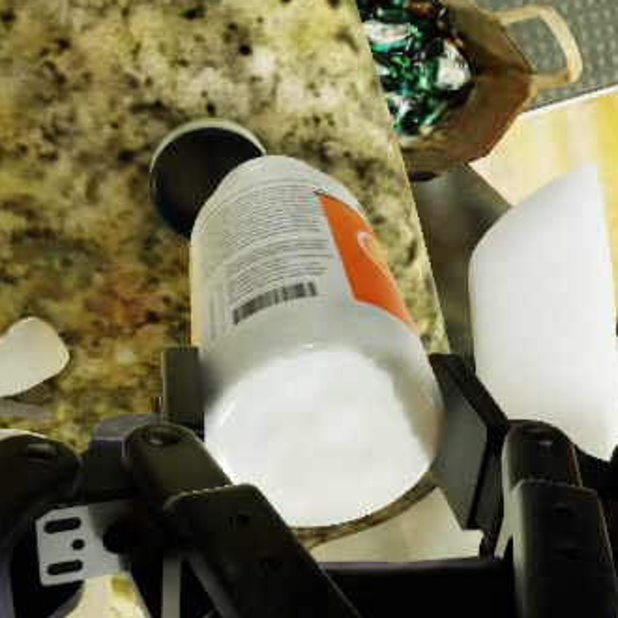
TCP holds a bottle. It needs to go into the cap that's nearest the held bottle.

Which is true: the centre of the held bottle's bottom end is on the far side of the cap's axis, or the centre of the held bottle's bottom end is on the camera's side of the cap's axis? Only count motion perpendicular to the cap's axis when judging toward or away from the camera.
Far side
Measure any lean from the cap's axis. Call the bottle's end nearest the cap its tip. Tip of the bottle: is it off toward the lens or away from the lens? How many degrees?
Toward the lens, 5°
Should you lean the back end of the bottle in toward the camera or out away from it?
toward
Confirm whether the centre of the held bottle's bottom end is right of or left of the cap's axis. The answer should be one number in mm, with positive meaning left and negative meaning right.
-17.5
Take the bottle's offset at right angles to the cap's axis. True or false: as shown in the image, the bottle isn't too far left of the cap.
True
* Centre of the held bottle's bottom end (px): (272, 211)
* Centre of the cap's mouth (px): (211, 187)
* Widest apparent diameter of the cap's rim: 117 px
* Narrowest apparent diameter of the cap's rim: 109 px
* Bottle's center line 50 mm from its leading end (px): (292, 300)
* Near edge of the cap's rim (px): (200, 131)
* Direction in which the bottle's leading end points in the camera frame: [0.00, -0.56, 0.83]
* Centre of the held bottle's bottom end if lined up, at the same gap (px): (212, 204)
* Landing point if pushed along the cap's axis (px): (267, 194)
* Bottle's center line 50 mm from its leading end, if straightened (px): (291, 284)
